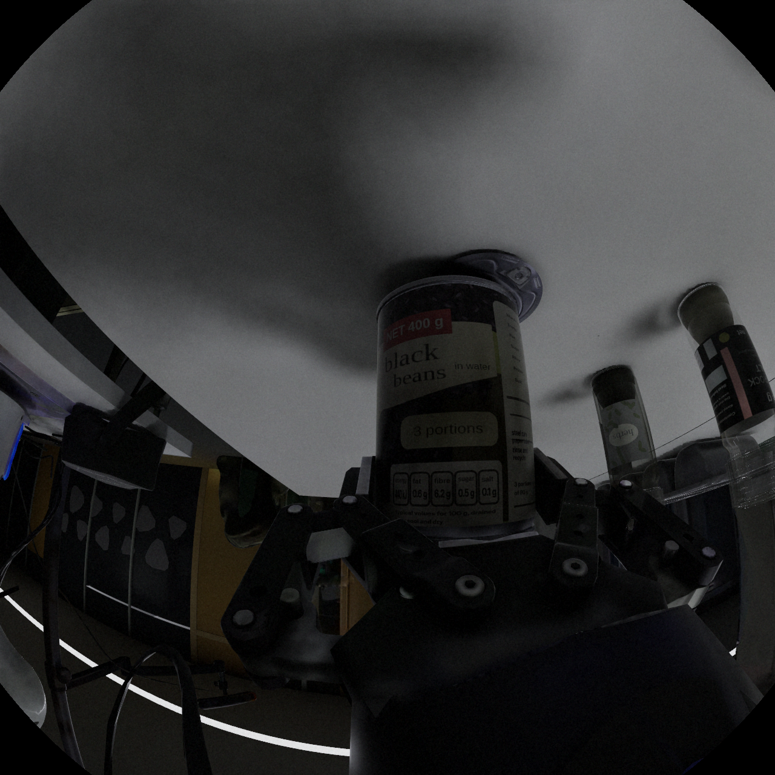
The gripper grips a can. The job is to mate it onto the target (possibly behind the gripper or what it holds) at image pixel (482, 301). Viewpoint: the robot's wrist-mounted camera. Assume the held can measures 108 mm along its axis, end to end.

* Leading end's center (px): [447, 315]
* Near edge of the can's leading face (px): [436, 275]
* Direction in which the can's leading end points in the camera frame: [0.01, -0.96, 0.29]
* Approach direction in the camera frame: [0.01, -0.89, 0.45]
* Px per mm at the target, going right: 1.8
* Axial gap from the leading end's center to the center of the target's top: 7.8 mm
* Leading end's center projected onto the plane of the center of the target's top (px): [446, 304]
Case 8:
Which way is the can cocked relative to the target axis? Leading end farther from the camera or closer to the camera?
Closer
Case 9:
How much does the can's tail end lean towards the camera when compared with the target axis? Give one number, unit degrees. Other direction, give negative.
-10
